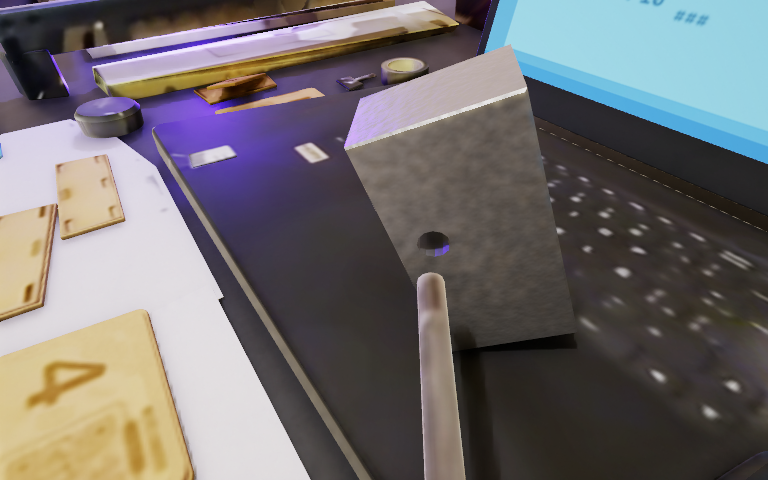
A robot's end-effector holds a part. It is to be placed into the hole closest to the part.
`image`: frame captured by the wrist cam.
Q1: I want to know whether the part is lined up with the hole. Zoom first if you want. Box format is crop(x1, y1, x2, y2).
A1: crop(360, 220, 550, 410)
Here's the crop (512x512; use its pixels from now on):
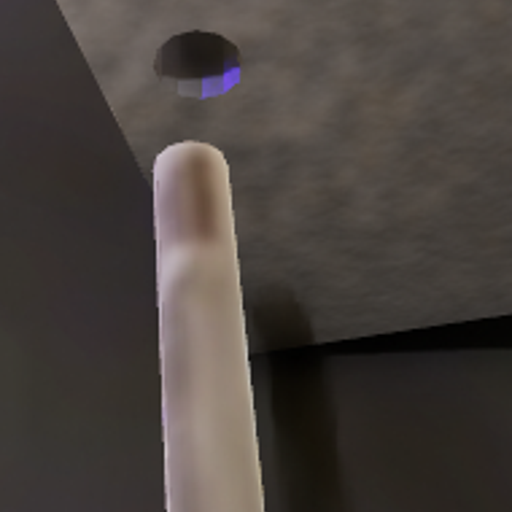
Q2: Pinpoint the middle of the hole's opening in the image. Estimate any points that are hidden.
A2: (198, 65)
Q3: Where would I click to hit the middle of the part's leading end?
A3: (190, 167)
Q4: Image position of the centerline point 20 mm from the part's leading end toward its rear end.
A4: (201, 318)
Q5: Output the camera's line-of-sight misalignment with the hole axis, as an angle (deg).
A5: 41.0
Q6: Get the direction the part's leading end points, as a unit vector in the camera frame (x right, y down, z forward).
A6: [0.03, -0.64, 0.76]
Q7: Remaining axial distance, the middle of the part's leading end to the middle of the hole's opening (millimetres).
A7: 16.8 mm
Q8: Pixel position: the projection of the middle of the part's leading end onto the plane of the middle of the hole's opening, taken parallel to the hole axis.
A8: (192, 65)
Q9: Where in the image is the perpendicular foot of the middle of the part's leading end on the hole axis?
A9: (196, 167)
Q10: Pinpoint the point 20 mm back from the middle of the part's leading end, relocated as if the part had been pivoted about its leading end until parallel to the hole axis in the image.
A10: (186, 318)
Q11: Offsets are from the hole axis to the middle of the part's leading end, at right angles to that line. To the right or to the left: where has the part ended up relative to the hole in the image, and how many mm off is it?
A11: To the left, 0.7 mm
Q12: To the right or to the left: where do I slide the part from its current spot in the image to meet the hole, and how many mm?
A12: To the right, 0.7 mm
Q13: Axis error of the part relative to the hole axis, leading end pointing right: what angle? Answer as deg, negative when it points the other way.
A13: -4.0
